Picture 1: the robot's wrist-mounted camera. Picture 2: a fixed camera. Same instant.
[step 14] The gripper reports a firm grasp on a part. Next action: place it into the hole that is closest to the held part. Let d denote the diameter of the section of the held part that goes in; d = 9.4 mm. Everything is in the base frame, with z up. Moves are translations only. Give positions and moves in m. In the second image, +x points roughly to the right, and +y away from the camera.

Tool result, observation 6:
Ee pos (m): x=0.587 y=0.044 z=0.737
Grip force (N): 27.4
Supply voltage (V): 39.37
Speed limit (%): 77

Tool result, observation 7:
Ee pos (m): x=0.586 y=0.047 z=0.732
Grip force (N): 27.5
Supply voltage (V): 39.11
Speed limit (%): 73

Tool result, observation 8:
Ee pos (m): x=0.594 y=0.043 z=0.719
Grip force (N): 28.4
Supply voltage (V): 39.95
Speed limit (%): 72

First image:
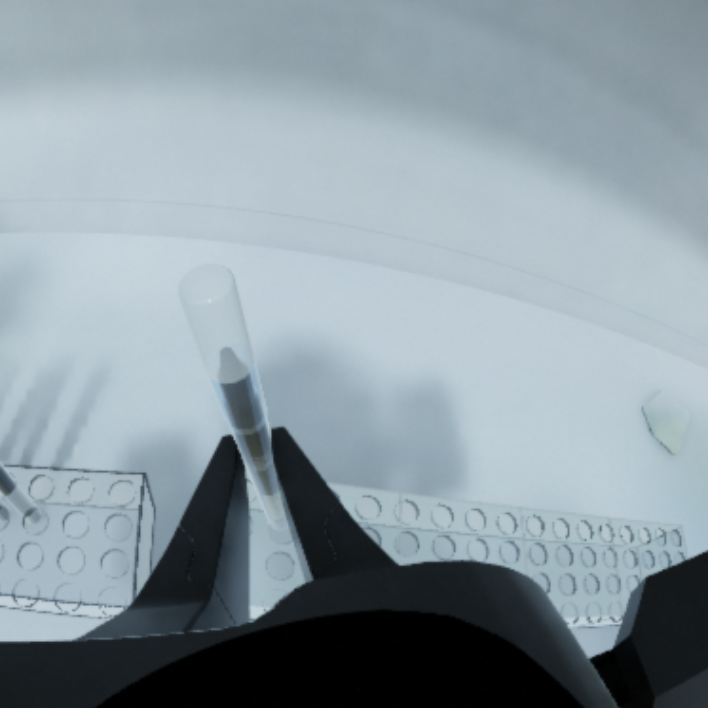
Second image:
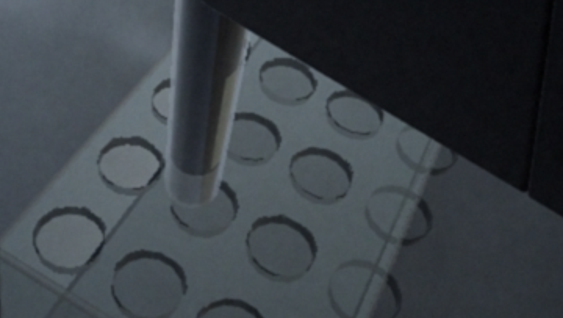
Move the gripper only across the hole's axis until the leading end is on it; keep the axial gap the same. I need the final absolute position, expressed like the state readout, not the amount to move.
x=0.597 y=0.044 z=0.719
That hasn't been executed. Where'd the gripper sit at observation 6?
x=0.587 y=0.044 z=0.737
